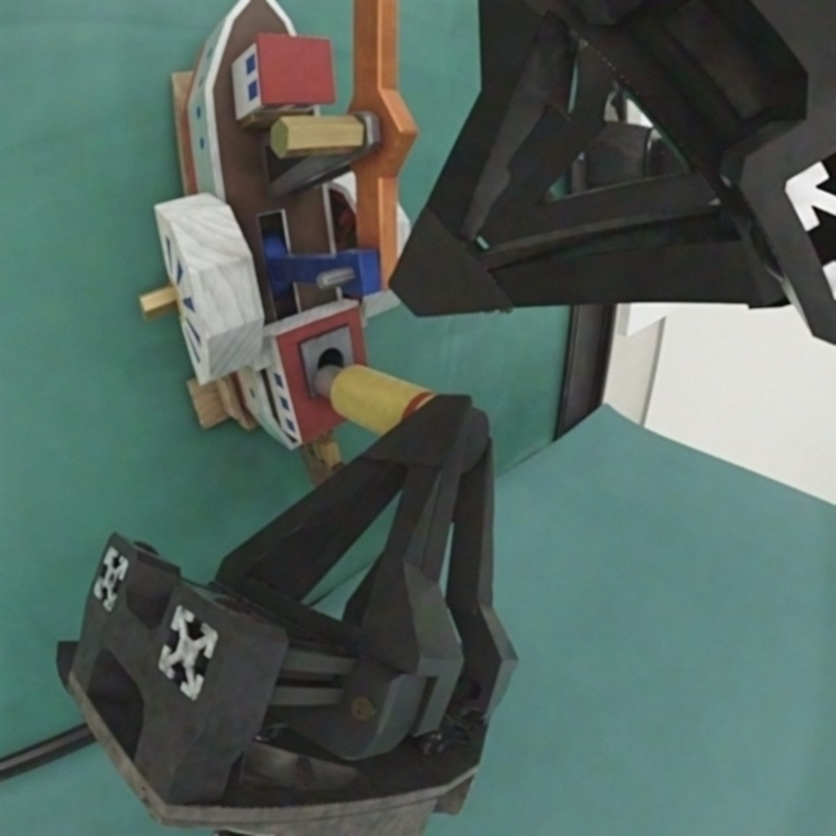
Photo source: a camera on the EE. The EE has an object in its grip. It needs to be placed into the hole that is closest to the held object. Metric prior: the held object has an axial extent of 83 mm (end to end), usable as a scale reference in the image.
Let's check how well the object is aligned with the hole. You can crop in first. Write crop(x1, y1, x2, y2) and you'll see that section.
crop(280, 300, 410, 430)
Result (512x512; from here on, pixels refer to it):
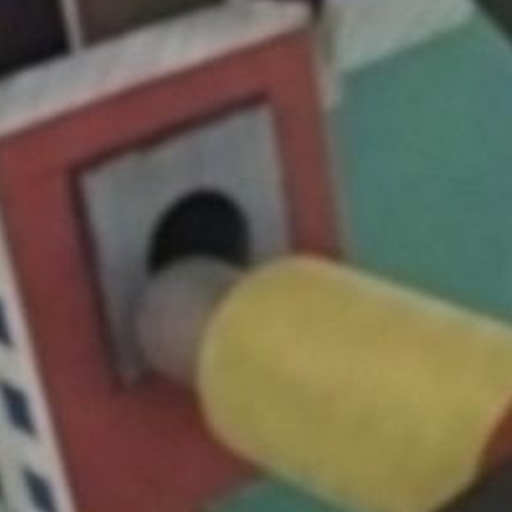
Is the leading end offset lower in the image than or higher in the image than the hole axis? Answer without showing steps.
Lower
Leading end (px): (177, 311)
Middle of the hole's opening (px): (199, 250)
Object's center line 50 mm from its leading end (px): (469, 439)
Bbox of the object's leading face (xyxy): [130, 257, 223, 365]
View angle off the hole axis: 37°
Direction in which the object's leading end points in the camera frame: [-0.70, -0.30, 0.65]
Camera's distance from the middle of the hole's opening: 19.2 cm
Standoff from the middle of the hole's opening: 0.8 mm
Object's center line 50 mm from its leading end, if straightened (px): (476, 441)
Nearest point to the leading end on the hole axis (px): (203, 252)
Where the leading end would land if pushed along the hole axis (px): (173, 310)
